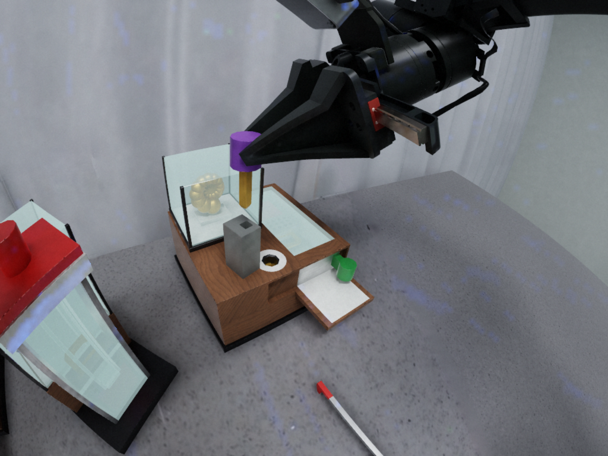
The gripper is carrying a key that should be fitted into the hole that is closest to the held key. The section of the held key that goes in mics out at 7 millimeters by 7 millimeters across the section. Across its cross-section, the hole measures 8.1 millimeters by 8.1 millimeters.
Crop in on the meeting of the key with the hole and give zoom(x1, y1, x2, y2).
zoom(210, 150, 310, 250)
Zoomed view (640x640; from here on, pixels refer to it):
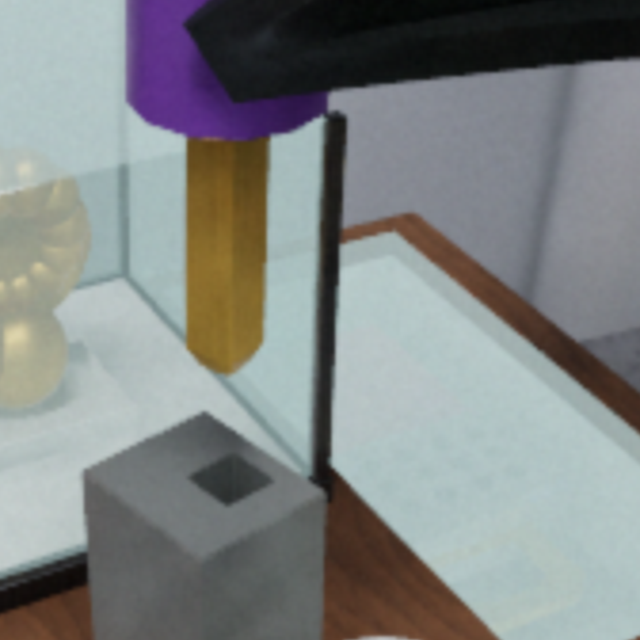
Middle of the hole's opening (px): (230, 479)
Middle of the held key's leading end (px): (224, 364)
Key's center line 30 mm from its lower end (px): (227, 138)
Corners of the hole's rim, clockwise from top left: (185, 477), (233, 452), (276, 481), (227, 507)
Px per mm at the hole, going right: 7.9
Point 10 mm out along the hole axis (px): (230, 413)
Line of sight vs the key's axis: 57°
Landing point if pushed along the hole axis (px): (224, 478)
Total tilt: 0°
